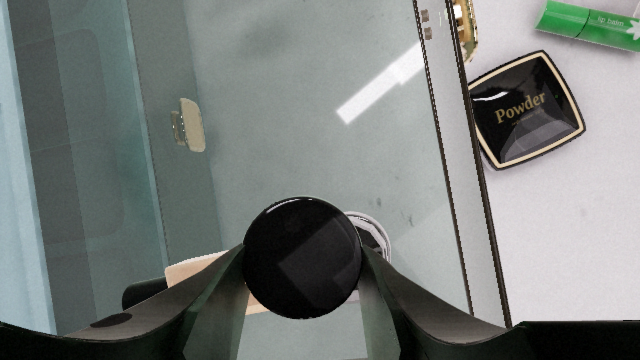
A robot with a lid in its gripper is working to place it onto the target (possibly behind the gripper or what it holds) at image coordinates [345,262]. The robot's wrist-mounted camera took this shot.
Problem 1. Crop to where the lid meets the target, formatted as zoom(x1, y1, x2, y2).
zoom(200, 110, 450, 360)
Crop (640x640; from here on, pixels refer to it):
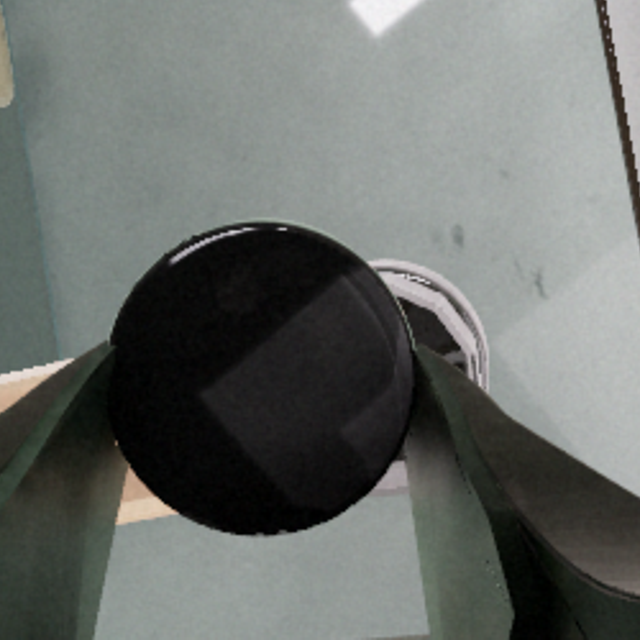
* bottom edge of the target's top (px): (371, 499)

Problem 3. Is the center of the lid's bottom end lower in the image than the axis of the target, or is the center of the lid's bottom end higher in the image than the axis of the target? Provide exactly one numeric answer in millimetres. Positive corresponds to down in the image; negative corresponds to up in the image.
-9.3
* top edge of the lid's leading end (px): (265, 218)
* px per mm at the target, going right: 5.5

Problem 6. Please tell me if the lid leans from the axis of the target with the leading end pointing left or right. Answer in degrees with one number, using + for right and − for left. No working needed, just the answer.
-11

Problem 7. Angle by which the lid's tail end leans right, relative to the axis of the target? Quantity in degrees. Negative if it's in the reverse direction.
11
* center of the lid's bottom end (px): (265, 358)
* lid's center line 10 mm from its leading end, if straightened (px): (249, 371)

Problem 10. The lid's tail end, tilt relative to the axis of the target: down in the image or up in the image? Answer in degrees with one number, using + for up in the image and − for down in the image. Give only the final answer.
2
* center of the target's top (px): (371, 390)
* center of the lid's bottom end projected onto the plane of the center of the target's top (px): (290, 336)
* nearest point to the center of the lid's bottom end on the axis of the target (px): (356, 419)
